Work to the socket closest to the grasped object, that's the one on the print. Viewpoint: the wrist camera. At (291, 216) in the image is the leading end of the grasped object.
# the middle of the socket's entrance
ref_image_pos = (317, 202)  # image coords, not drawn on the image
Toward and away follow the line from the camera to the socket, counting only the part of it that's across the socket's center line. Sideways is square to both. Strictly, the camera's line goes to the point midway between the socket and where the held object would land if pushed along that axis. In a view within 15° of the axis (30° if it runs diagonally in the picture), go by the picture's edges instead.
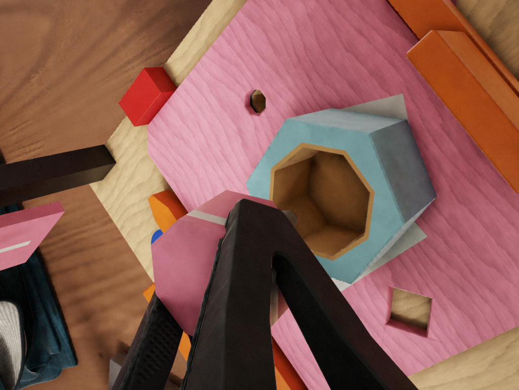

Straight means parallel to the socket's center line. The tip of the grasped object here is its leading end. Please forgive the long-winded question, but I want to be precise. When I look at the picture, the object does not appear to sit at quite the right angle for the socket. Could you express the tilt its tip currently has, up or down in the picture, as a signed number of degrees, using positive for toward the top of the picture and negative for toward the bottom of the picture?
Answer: +7°
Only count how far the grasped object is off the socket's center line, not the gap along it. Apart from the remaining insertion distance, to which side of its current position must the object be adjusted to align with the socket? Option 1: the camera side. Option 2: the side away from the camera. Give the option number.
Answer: 1
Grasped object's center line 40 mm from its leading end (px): (212, 282)
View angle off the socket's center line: 31 deg
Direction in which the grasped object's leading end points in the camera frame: [0.51, -0.35, 0.78]
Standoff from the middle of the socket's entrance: 15 mm
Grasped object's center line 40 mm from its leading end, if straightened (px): (206, 262)
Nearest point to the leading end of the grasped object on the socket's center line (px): (294, 214)
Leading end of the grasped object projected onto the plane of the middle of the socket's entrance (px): (314, 204)
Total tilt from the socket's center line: 7 deg
